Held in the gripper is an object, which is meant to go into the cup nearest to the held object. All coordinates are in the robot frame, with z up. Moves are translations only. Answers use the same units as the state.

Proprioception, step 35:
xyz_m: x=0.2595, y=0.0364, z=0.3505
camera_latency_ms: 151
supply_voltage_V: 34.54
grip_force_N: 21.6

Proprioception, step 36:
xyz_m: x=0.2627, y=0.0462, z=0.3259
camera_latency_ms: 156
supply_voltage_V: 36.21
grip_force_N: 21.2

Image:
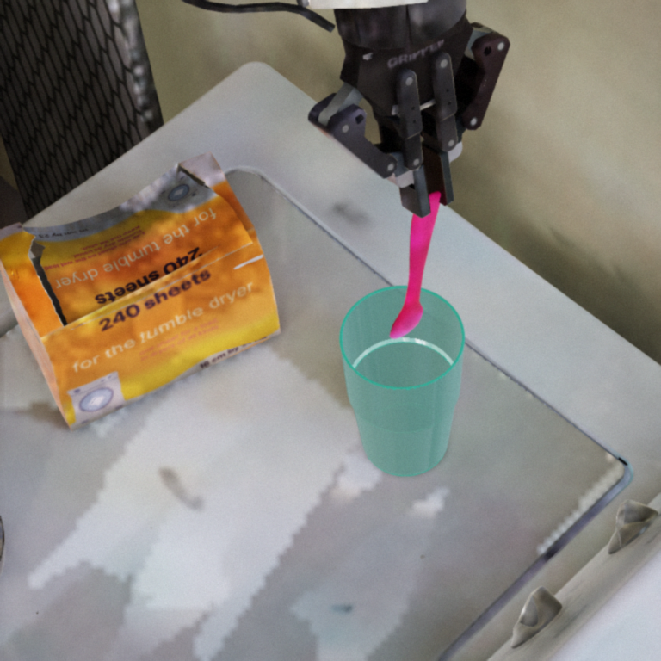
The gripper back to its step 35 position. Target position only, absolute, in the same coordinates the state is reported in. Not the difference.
x=0.2595, y=0.0364, z=0.3505

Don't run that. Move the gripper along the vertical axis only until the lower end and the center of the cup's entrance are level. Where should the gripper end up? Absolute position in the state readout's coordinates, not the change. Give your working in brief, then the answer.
Now at x=0.2627, y=0.0462, z=0.3259
Move by x=0.0000, y=0.0000, z=-0.0010
x: 0.2627 + 0.0000 = 0.2627
y: 0.0462 + 0.0000 = 0.0462
z: 0.3259 - 0.0010 = 0.3249
Answer: x=0.2627, y=0.0462, z=0.3249

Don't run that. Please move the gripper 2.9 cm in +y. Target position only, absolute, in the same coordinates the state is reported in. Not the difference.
x=0.2627, y=0.0752, z=0.3259

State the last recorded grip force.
21.2 N
